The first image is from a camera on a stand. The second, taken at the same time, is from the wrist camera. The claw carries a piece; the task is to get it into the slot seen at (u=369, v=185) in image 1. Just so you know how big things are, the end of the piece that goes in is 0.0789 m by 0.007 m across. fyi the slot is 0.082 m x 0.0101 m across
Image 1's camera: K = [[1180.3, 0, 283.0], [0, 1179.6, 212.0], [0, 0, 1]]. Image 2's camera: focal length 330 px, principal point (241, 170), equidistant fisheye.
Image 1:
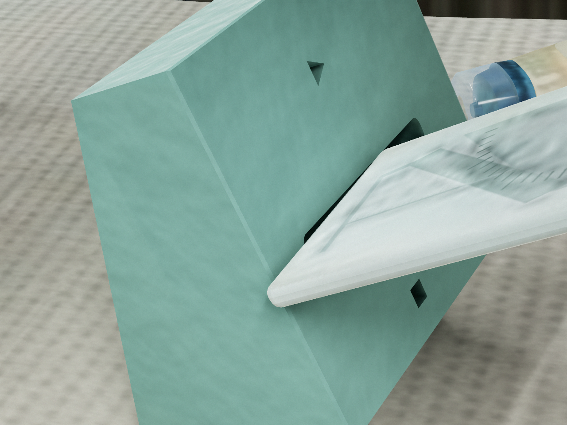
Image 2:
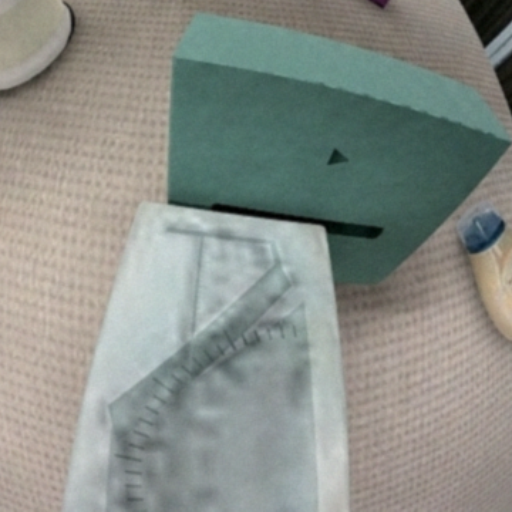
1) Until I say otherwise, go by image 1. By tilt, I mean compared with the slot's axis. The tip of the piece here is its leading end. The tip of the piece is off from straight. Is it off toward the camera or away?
away
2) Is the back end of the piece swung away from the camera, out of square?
No
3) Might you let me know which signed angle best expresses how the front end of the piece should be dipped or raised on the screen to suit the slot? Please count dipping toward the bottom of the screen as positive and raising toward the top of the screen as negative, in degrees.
-5°
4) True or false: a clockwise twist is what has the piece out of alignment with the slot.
False
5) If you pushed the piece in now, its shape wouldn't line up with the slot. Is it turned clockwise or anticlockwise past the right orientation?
It's turned anticlockwise past it.
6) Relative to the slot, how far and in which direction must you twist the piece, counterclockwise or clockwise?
Twist it 2° clockwise.
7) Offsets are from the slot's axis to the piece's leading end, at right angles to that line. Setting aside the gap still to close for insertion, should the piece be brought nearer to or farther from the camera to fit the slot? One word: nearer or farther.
farther
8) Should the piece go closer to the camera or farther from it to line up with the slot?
Farther
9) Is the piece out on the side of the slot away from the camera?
No
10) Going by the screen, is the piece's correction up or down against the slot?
The correction is up on the screen.
